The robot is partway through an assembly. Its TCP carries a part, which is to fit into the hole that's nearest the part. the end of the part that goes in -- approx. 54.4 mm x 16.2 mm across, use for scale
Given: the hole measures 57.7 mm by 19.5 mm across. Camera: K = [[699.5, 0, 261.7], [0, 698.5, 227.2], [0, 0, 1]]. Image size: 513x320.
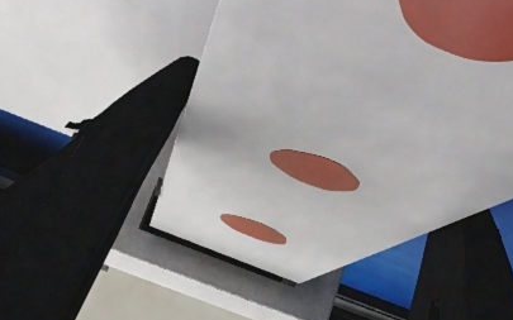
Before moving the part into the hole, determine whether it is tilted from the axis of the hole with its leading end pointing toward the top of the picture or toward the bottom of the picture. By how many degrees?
0°

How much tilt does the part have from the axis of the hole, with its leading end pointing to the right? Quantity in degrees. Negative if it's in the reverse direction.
0

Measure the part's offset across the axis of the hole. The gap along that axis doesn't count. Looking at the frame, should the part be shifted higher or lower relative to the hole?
Higher

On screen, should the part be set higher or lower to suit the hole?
higher

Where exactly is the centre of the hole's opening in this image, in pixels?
(227, 232)

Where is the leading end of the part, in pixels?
(233, 233)

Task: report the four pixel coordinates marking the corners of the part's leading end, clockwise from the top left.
(166, 182), (313, 240), (299, 283), (149, 225)

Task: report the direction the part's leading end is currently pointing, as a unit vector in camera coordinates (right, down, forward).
[-0.21, 0.18, 0.96]

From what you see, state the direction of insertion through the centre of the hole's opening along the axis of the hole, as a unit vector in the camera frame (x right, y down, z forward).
[-0.21, 0.18, 0.96]

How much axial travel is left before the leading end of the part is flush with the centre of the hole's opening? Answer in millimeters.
Can't tell exactly when looking along the axis: probably 0 to 16 mm. A look from the side would help.

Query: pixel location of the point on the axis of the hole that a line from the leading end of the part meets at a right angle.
(229, 230)

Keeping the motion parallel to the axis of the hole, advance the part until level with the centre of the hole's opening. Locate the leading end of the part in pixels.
(231, 236)

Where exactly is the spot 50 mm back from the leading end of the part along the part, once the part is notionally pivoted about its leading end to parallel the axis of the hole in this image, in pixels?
(264, 200)
